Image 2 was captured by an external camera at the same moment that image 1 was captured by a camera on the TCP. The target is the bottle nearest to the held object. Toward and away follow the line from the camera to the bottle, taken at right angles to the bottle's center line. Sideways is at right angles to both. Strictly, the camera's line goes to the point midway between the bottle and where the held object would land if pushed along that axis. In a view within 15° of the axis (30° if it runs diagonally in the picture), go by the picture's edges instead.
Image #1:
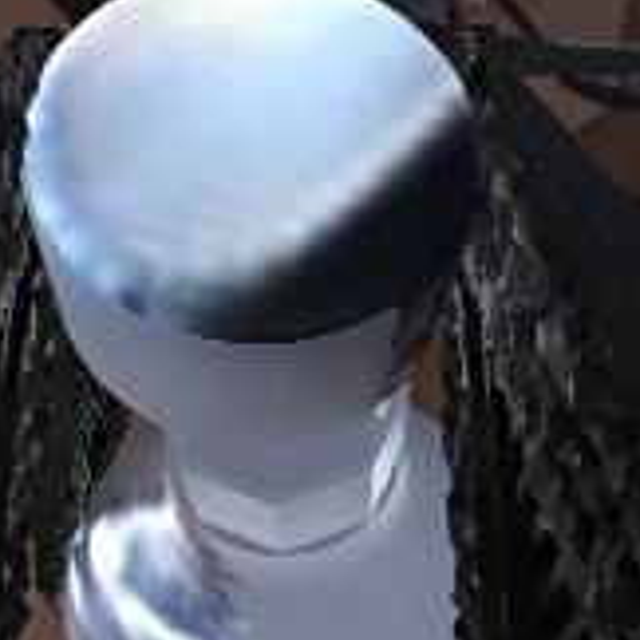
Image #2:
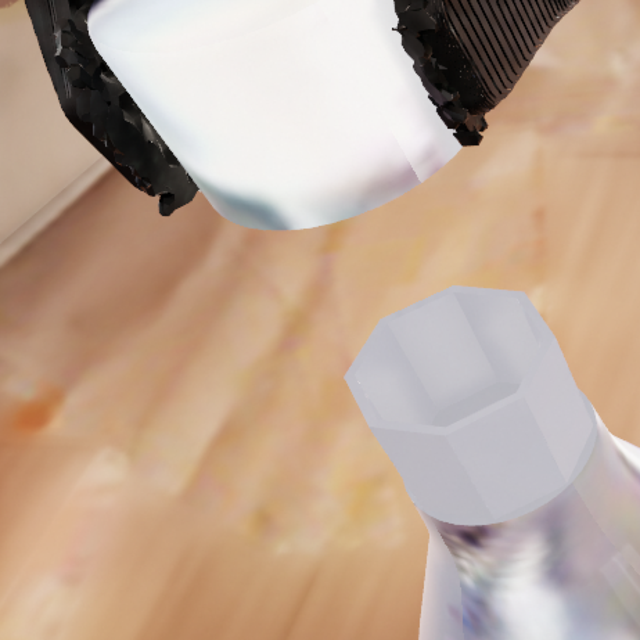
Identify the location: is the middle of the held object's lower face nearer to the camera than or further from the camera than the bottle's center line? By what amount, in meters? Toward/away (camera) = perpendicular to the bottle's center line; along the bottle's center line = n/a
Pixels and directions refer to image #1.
0.003 m nearer
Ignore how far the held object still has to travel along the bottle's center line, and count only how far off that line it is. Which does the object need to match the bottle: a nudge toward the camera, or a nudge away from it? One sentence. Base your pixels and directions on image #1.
It needs a nudge away from the camera.
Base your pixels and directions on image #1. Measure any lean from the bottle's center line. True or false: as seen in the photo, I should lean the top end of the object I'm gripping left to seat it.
True
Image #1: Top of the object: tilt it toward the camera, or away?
Away
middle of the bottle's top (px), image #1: x=273, y=384
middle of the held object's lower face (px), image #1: x=249, y=268
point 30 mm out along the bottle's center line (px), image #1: x=253, y=259
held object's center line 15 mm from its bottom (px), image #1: x=248, y=181
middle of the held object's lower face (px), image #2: x=349, y=142
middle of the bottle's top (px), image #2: x=451, y=356
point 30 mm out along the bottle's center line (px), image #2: x=361, y=185
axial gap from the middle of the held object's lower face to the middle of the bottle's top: 0.034 m
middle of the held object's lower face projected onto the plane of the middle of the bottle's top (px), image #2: x=452, y=340
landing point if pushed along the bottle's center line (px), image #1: x=273, y=409
